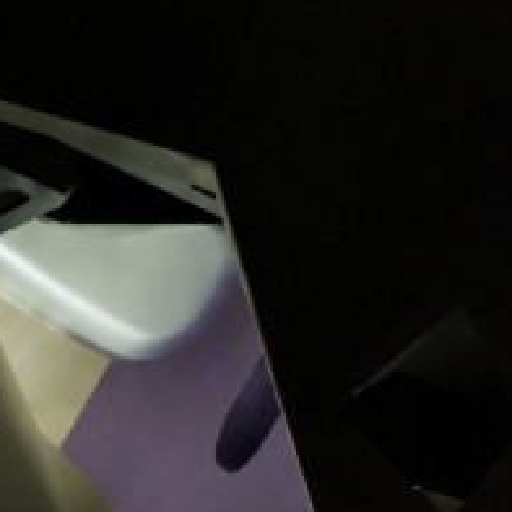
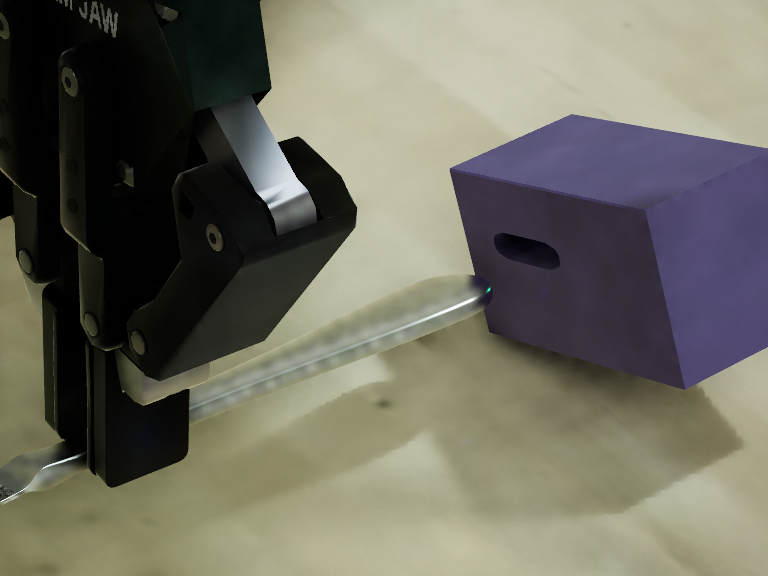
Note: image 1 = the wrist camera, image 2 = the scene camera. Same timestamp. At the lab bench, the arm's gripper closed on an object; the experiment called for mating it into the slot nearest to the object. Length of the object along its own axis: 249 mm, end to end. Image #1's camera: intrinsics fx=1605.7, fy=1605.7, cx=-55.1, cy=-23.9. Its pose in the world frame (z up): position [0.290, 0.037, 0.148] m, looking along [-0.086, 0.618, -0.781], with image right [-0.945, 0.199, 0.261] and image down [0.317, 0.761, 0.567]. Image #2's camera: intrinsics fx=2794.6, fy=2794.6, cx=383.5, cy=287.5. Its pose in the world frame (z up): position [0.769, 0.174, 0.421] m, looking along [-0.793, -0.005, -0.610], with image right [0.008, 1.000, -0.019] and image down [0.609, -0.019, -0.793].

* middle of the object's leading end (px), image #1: [221, 293]
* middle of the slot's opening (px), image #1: [275, 377]
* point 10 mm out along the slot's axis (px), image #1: [224, 352]
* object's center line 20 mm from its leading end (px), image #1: [115, 241]
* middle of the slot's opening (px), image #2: [526, 251]
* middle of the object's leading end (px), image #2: [481, 282]
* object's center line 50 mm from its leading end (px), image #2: [303, 358]
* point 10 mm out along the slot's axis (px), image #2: [492, 267]
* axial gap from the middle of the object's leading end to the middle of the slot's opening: 10.5 mm
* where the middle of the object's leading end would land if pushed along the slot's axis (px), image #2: [516, 265]
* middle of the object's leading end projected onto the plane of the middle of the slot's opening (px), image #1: [273, 320]
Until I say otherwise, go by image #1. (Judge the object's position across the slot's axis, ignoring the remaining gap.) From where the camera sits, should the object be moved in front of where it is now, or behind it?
in front
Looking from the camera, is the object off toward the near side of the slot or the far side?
Far side
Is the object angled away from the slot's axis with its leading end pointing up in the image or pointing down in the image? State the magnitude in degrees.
up, 1 degree
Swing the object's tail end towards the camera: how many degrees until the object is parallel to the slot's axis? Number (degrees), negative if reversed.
-2
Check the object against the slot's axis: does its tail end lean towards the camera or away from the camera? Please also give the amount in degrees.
towards, 2 degrees
